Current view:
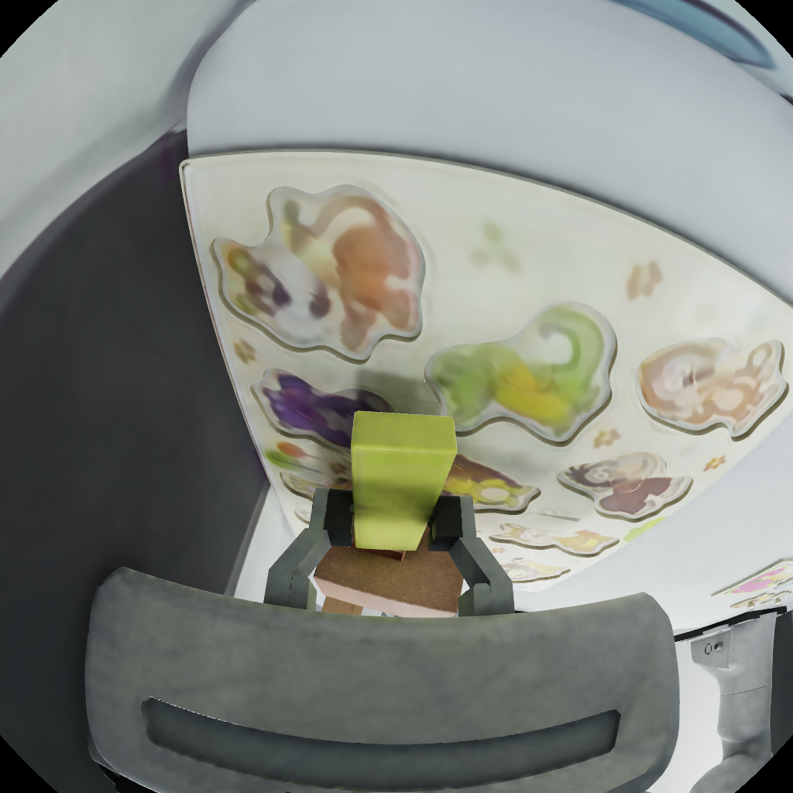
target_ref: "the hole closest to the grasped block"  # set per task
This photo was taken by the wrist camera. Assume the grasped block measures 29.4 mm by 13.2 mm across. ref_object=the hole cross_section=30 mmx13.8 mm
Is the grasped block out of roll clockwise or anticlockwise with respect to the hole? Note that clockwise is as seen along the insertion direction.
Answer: anticlockwise
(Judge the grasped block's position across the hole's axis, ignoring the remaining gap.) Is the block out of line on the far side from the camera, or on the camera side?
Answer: On the far side from the camera, 1.6 mm.
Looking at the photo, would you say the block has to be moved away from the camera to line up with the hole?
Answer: No
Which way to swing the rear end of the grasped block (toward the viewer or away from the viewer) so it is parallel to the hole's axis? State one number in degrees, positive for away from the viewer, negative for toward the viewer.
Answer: -1
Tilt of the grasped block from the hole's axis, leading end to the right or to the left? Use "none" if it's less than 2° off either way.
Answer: none
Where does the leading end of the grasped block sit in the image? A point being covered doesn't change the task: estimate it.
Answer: x=386, y=537
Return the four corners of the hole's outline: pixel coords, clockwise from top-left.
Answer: x=351, y=520, x=409, y=536, x=403, y=561, x=343, y=545
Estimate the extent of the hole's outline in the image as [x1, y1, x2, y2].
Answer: [343, 520, 409, 561]
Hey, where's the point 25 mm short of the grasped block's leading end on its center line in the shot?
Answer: x=389, y=518
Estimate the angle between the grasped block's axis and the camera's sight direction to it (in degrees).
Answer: 20
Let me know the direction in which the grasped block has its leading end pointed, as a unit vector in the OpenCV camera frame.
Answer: [-0.08, 0.67, 0.74]
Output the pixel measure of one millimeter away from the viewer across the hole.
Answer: 1.9
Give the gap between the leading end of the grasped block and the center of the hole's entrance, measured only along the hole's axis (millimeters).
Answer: 3.2
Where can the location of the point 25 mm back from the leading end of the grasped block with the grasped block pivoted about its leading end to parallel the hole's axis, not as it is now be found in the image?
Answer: x=390, y=519
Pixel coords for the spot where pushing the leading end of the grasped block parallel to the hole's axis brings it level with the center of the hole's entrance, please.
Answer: x=385, y=539
